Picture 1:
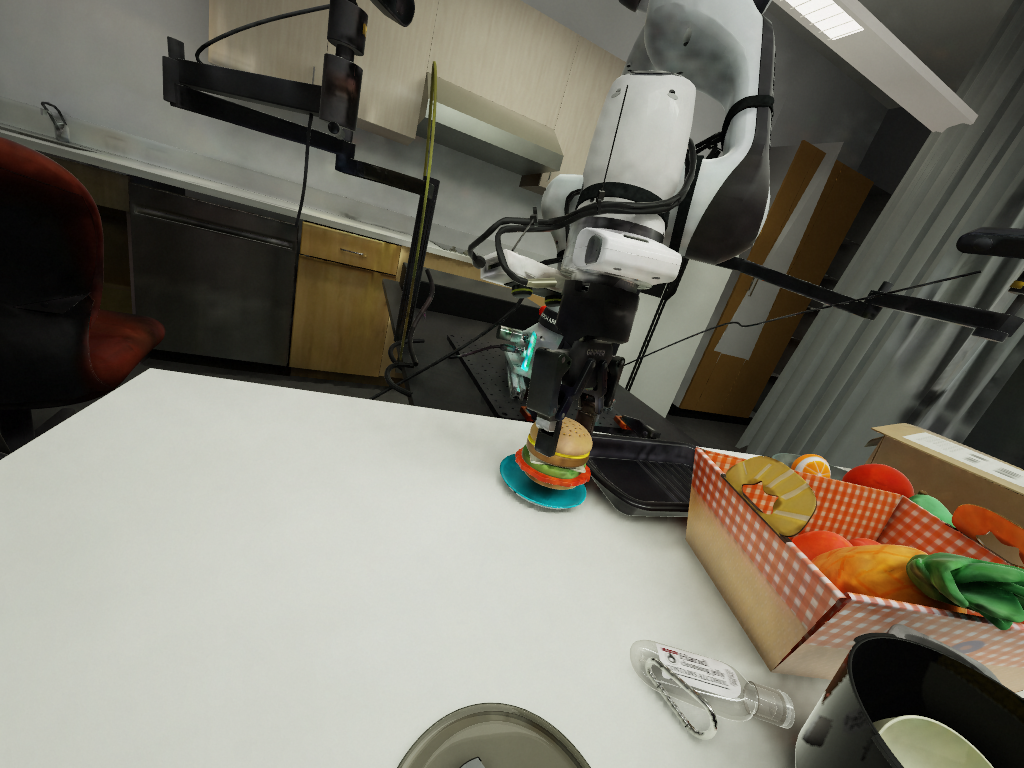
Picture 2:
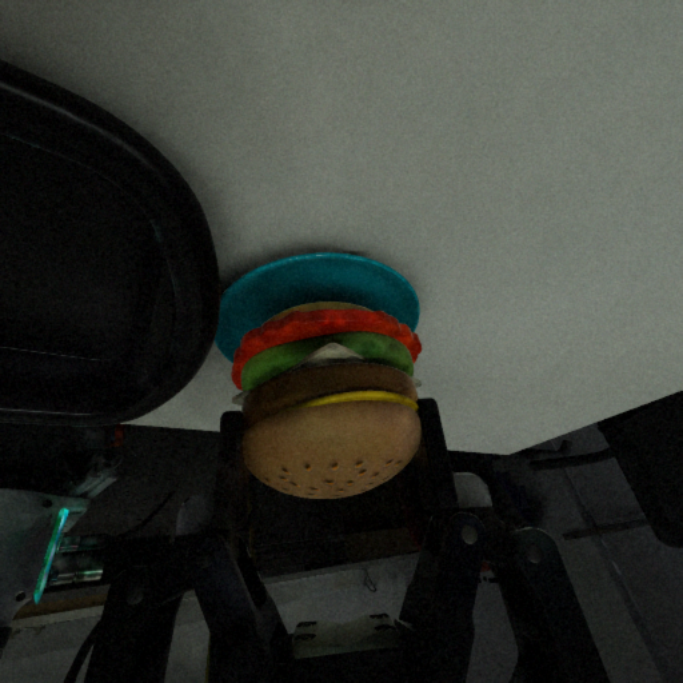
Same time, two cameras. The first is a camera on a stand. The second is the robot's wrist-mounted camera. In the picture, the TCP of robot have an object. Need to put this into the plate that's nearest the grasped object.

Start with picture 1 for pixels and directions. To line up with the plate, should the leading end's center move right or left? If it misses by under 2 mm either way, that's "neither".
left
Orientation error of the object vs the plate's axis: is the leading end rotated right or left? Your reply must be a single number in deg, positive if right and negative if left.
4.0
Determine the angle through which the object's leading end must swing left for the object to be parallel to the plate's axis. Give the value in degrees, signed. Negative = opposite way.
4.0
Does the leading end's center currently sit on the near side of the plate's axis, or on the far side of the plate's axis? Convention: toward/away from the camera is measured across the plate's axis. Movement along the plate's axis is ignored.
near side
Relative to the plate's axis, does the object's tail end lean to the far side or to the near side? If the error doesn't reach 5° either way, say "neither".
neither
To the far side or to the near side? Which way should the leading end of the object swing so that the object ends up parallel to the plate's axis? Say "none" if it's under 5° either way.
none
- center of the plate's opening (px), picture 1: [543, 477]
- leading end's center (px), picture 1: [550, 474]
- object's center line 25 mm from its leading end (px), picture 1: [556, 454]
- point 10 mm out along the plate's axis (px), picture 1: [546, 470]
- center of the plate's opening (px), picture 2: [318, 334]
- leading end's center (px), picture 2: [318, 340]
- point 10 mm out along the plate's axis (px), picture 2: [321, 351]
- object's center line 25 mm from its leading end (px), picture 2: [324, 390]
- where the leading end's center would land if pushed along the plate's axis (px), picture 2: [316, 326]
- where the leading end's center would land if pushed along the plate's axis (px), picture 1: [548, 480]
